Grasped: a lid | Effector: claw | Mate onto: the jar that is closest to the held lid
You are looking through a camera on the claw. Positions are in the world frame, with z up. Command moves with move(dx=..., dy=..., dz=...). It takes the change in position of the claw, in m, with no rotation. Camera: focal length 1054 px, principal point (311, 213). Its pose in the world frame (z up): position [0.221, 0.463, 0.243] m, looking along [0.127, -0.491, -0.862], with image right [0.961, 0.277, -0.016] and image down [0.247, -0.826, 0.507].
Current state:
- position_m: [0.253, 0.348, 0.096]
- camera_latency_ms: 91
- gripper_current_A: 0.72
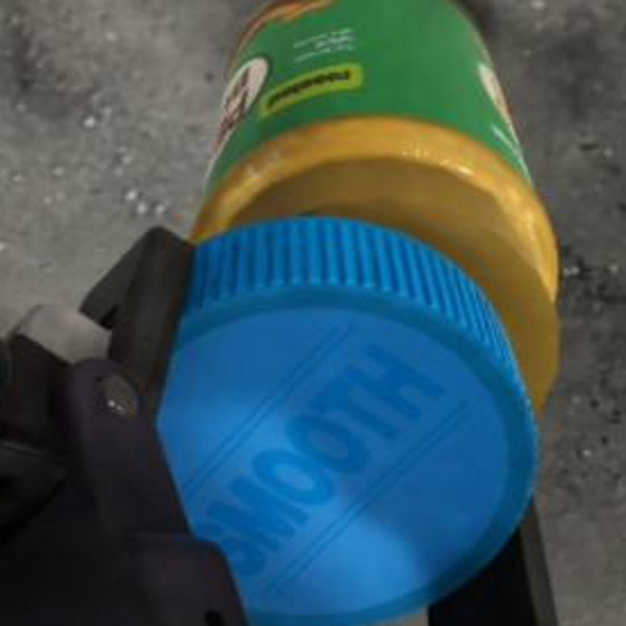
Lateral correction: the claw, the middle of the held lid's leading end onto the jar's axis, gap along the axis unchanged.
move(dx=0.010, dy=0.006, dz=0.000)
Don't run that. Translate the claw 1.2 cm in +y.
move(dx=0.000, dy=0.012, dz=0.000)
